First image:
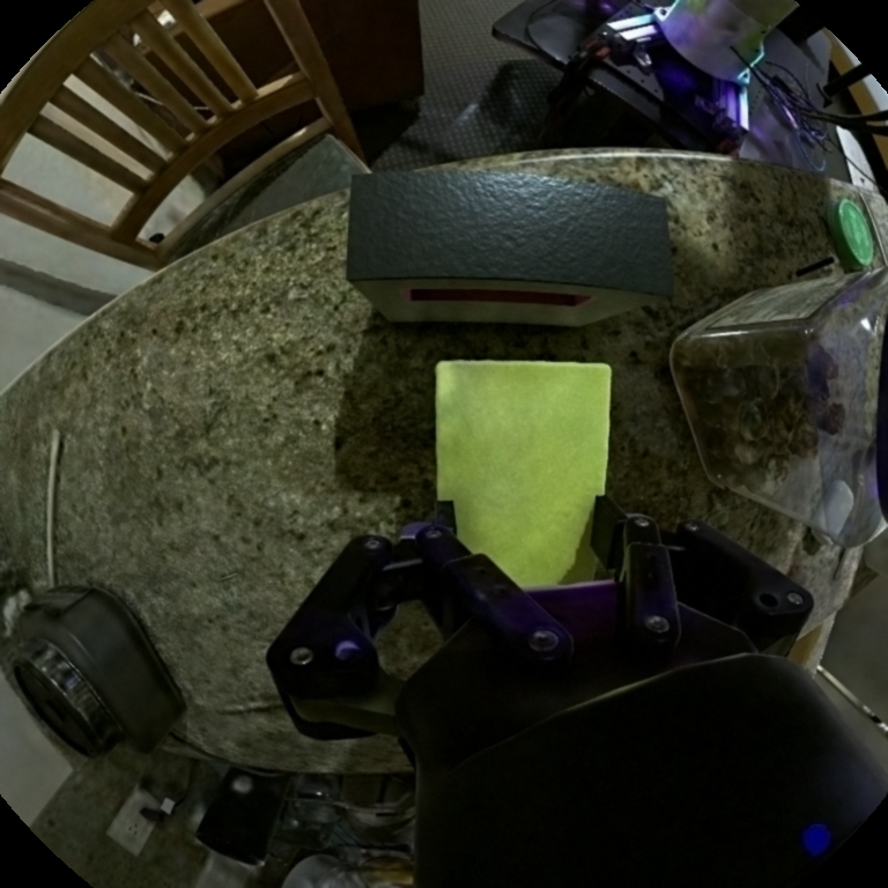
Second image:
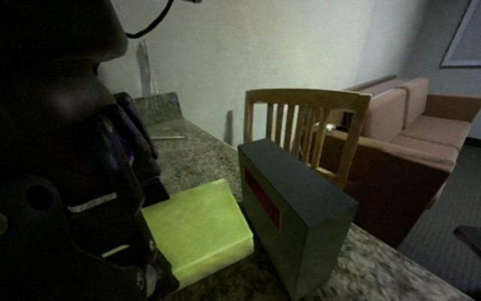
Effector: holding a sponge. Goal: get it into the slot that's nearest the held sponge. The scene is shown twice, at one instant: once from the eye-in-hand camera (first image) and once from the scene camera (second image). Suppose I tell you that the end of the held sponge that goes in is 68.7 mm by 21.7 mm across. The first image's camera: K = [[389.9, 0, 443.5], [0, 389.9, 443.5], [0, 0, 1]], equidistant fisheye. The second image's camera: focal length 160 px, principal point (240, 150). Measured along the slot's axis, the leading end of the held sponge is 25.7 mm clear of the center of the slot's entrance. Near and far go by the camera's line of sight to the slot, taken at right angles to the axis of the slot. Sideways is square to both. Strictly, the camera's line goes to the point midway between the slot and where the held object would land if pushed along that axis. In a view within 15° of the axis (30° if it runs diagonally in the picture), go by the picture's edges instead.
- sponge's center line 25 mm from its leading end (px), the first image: (522, 423)
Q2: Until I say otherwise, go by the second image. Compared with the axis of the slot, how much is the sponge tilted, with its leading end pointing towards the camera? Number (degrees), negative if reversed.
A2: 0
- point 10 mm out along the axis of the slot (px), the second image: (249, 195)
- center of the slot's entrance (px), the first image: (498, 296)
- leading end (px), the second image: (237, 208)
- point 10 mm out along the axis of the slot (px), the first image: (498, 320)
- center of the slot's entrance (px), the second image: (258, 192)
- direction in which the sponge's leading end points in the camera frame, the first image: [-0.01, -0.98, -0.18]
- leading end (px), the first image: (522, 361)
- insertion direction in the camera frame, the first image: [0.00, -0.98, -0.18]
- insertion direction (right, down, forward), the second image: [0.93, -0.24, 0.28]
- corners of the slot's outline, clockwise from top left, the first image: (405, 289), (594, 296), (574, 306), (410, 301)
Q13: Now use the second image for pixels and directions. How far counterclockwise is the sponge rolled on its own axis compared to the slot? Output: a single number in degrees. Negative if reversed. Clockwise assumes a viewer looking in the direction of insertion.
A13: 0
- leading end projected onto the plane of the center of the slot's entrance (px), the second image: (263, 199)
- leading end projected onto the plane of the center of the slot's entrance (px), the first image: (522, 297)
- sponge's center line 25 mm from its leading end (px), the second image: (209, 219)
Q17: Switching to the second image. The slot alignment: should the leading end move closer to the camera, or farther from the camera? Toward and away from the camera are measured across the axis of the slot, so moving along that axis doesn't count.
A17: farther
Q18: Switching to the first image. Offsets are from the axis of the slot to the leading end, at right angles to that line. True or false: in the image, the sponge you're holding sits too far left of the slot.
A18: False
